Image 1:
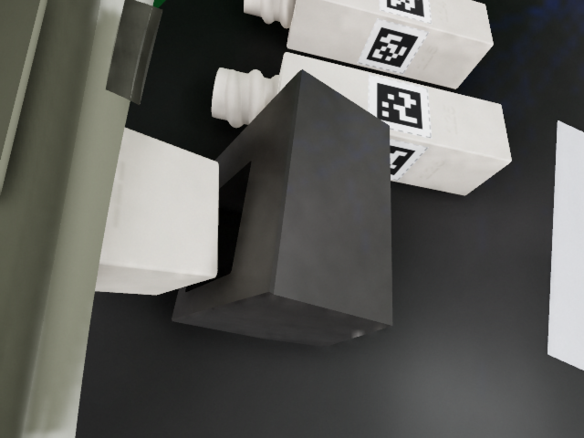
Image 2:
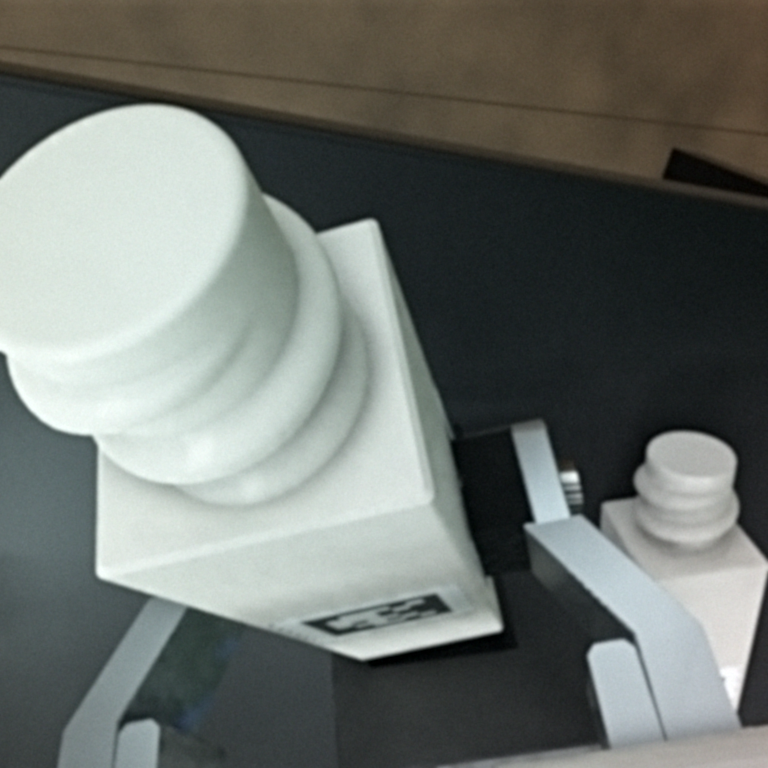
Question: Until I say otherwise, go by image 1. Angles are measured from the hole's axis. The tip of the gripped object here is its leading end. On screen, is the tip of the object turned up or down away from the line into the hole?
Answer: up
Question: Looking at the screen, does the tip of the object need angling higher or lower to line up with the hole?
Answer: Lower
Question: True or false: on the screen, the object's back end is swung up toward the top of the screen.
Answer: False
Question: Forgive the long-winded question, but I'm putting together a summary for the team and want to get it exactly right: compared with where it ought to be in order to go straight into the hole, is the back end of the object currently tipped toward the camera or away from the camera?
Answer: Toward
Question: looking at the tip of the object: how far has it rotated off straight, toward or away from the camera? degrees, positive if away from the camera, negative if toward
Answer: +14°
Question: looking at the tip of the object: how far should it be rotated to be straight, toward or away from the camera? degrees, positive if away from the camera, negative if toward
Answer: -14°
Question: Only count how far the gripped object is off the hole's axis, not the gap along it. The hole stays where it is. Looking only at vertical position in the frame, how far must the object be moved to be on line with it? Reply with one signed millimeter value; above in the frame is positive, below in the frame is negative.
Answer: +3.2 mm
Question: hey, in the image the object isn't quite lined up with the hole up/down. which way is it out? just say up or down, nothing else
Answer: down
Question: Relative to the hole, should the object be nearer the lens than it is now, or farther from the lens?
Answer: Farther
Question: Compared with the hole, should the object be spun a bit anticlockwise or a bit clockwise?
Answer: clockwise
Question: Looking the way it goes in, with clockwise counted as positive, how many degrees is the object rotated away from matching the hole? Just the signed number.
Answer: -2
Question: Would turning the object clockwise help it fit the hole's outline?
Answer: Yes.
